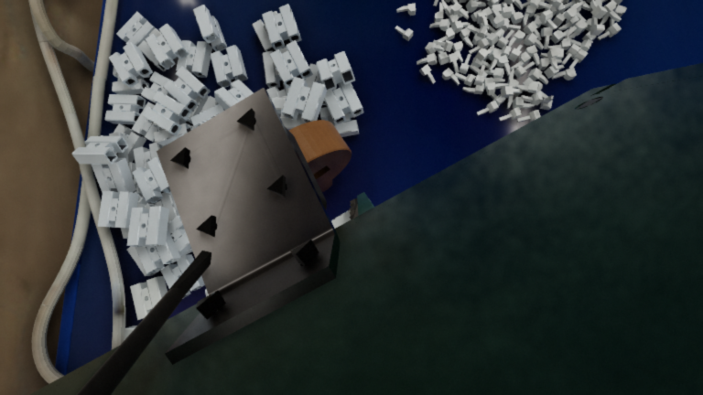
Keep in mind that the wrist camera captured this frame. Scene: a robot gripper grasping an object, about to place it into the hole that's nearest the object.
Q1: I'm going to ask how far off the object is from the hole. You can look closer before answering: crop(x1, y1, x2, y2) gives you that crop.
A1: crop(280, 150, 390, 260)
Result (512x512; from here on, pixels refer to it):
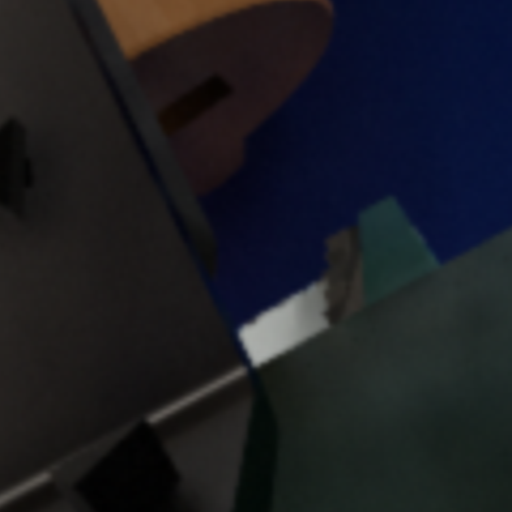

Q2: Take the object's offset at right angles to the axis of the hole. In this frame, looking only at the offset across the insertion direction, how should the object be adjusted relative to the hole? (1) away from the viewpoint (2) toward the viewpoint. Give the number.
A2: 2

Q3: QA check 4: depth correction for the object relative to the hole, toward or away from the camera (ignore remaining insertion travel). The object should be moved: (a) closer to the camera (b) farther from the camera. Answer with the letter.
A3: a
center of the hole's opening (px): (141, 140)
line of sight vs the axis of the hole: 73°
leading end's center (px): (279, 314)

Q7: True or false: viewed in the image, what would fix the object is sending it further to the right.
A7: False

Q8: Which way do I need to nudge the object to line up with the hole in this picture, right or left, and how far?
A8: Left, 2 mm

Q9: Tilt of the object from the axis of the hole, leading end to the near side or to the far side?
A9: far side

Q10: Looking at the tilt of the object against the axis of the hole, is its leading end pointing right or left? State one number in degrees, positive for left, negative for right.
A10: -5

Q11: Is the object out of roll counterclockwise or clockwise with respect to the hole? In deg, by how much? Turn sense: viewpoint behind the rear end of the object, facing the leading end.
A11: counterclockwise, 2°
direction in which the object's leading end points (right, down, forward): [-0.45, -0.84, 0.31]
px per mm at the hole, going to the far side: 2.8
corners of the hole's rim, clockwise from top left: (43, 191), (216, 73), (234, 91), (71, 203)
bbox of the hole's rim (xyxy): [43, 73, 234, 203]
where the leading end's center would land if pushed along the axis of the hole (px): (166, 140)
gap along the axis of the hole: 23 mm
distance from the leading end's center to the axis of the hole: 6 mm
